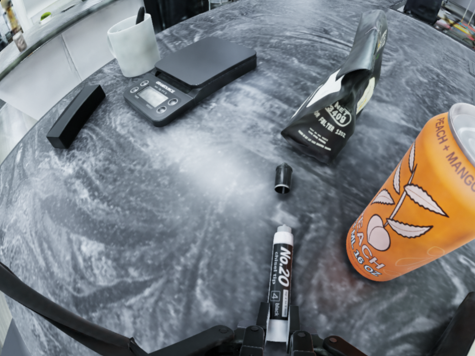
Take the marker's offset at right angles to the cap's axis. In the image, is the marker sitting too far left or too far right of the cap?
Right
